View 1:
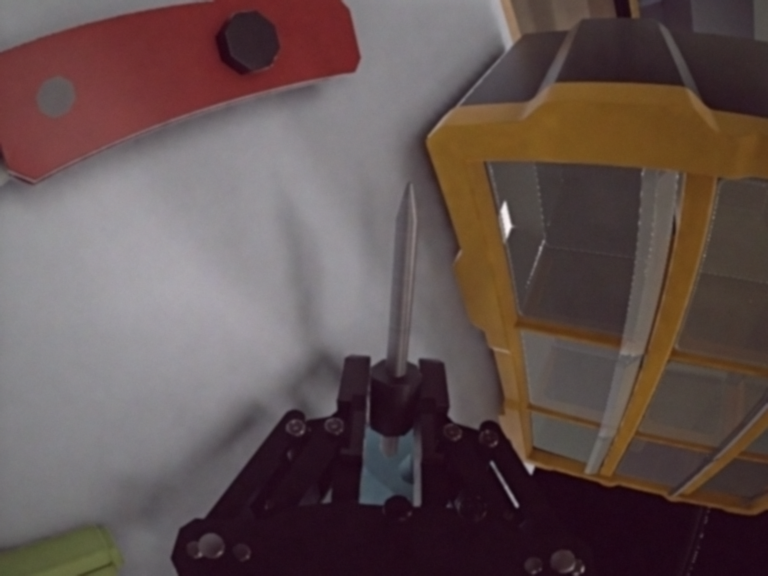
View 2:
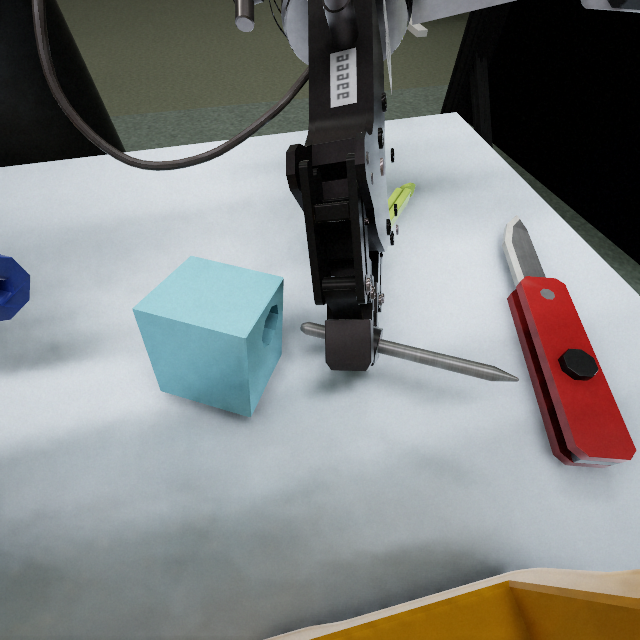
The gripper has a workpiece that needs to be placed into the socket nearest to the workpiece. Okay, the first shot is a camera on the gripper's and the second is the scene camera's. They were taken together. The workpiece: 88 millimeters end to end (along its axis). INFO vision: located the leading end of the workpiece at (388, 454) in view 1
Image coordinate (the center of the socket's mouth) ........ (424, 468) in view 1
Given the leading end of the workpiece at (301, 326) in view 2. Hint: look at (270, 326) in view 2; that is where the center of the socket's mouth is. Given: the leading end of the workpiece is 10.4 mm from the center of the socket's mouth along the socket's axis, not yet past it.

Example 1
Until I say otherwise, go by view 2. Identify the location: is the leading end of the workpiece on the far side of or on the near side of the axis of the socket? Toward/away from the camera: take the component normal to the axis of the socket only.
far side

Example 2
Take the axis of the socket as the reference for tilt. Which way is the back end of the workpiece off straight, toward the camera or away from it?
Toward the camera, by 8°.
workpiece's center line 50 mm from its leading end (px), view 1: (399, 324)
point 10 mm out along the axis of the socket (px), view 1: (423, 449)
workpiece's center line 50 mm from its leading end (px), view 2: (415, 354)
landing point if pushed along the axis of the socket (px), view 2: (279, 321)
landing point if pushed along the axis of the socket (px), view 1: (390, 474)

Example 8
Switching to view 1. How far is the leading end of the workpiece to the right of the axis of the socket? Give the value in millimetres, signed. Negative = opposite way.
-12.0

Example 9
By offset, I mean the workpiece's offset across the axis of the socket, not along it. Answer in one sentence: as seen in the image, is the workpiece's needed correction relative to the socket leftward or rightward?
Its needed correction is rightward.

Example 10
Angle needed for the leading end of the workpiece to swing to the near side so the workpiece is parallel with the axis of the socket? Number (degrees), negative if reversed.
1

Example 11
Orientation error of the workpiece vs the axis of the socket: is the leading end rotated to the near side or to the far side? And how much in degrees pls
far side, 1 degree

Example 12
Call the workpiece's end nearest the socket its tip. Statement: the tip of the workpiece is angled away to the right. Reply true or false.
false

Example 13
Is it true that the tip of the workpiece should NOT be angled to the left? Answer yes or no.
yes
